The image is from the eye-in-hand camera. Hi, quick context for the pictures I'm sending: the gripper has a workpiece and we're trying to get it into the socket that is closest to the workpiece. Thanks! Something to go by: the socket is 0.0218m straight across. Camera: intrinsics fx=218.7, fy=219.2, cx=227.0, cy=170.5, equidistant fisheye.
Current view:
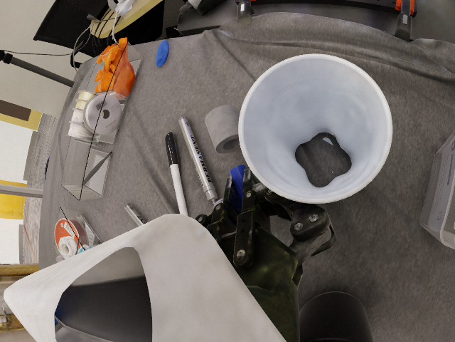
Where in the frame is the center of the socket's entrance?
(233, 144)

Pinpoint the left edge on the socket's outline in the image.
(223, 148)

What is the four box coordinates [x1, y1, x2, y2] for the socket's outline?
[222, 138, 243, 149]

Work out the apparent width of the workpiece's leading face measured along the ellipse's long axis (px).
17

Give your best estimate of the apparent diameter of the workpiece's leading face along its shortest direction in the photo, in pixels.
4

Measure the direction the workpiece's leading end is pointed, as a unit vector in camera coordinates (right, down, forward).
[-0.36, -0.91, 0.22]

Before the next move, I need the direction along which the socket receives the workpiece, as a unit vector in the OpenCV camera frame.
[-0.34, -0.88, 0.32]

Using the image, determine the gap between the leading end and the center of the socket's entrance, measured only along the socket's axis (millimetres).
23.5

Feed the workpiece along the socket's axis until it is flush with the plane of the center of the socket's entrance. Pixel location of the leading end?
(228, 147)

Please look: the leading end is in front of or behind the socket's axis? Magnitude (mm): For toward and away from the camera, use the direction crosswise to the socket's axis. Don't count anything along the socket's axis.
Can't tell exactly from this view: somewhere between 2.0 mm in front and 9.0 mm behind. I'd look again from closer, or from another side.

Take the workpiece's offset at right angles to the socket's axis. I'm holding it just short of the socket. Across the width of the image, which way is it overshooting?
To the left.

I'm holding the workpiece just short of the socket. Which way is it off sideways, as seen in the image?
Left.

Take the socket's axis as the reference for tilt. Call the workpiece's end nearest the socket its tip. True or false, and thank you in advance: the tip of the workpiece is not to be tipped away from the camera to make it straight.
False
